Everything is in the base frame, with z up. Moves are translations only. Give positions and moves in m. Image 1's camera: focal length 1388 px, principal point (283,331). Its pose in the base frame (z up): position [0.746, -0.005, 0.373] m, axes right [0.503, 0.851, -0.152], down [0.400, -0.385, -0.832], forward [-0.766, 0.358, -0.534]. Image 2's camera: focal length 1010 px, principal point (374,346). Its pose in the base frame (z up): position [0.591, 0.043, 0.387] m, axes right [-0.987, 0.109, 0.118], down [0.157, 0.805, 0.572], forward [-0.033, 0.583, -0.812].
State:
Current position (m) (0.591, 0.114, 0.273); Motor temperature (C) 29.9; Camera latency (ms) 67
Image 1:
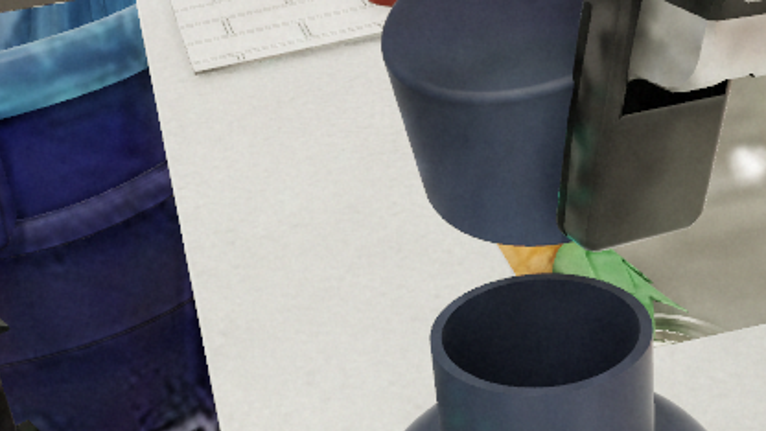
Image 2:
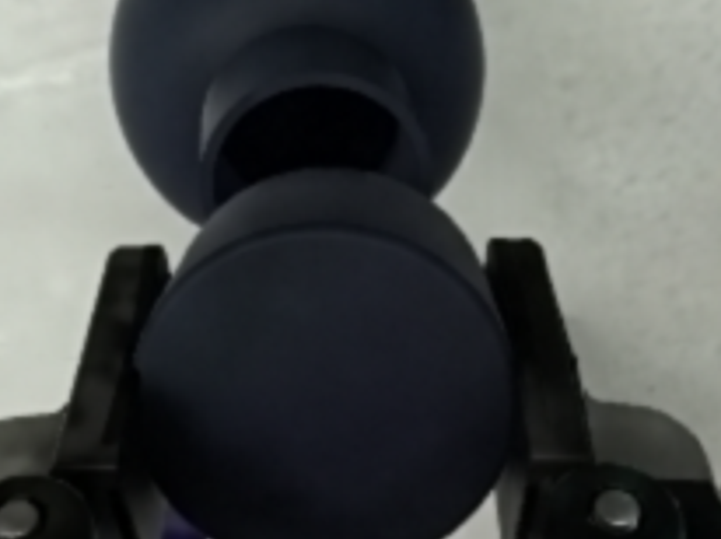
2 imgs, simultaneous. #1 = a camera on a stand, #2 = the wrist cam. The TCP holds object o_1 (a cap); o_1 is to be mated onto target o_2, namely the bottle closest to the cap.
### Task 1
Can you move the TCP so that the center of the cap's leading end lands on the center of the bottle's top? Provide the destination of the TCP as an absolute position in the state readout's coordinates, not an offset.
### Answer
(0.590, 0.109, 0.242)

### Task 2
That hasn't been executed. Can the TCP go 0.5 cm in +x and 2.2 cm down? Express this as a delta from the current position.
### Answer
(0.005, 0.000, -0.022)
